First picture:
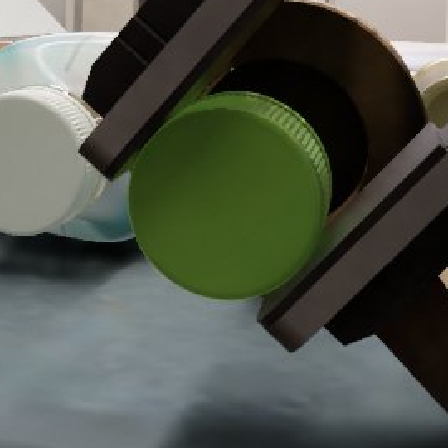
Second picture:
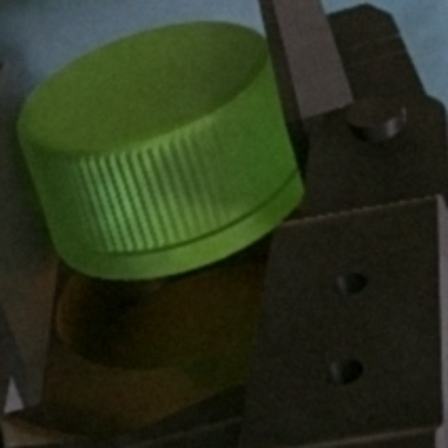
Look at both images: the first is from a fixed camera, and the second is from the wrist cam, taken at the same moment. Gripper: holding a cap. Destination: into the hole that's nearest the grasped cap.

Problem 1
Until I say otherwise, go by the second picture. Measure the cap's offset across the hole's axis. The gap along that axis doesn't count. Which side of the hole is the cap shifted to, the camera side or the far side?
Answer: The far side, 6.7 mm.
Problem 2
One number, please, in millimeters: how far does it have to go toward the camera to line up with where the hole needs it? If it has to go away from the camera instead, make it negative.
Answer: +6.7 mm
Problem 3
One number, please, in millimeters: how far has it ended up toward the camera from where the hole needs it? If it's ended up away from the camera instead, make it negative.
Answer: -6.7 mm
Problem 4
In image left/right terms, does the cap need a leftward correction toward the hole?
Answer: Yes
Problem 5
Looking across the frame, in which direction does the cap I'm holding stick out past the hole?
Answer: To the right.
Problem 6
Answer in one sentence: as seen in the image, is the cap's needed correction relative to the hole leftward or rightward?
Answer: Its needed correction is leftward.
